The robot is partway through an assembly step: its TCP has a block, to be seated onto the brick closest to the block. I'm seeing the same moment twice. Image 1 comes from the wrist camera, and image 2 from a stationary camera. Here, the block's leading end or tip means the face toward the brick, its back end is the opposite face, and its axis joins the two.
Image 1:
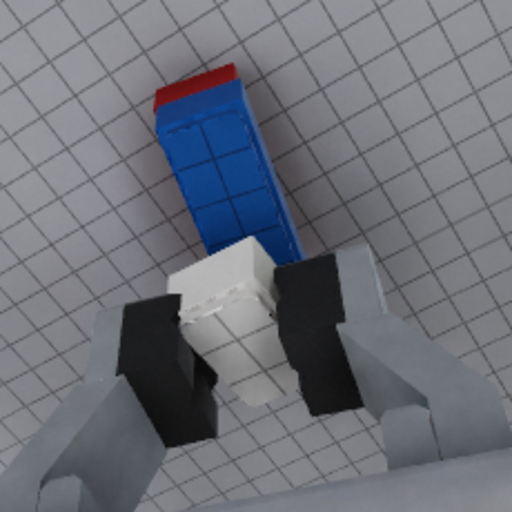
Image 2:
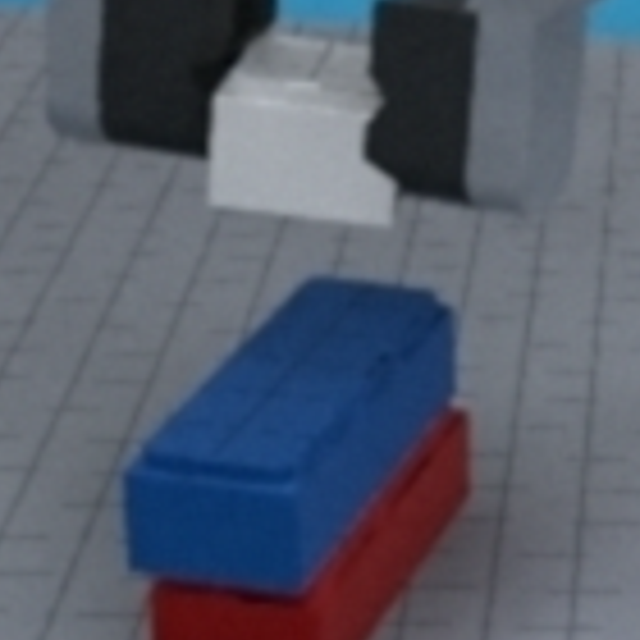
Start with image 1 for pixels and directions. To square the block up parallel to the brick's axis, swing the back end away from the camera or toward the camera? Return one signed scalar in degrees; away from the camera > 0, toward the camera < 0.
-8
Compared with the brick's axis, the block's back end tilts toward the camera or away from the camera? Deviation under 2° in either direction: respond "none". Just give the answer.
Away
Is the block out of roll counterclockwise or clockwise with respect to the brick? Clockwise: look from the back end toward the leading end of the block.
Counterclockwise
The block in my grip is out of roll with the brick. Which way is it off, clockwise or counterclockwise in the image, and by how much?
Counterclockwise, by 13°.
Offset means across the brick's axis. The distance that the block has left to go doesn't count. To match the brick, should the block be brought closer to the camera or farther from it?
Closer
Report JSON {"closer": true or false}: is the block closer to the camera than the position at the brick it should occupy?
{"closer": false}
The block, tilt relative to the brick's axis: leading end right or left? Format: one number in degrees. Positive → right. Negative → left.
1
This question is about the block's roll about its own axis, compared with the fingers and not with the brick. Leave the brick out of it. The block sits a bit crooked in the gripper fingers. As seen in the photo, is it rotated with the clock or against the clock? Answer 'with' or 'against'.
against
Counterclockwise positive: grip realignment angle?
-14°
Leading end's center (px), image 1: [249, 303]
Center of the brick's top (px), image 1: [244, 236]
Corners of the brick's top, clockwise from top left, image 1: [160, 136], [239, 109], [319, 324], [249, 344]
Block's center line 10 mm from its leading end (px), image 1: [250, 348]
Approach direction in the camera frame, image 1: [0.02, -0.49, 0.87]
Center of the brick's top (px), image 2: [299, 362]
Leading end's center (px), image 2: [313, 187]
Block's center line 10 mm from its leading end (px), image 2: [320, 78]
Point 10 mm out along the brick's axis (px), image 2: [295, 260]
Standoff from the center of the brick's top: 16.0 mm
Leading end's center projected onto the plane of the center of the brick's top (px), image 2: [319, 351]
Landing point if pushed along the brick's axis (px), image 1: [245, 251]
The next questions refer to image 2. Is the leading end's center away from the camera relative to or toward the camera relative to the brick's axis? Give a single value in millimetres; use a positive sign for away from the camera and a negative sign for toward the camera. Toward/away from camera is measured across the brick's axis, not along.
2.6
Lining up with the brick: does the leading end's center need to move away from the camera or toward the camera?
Toward
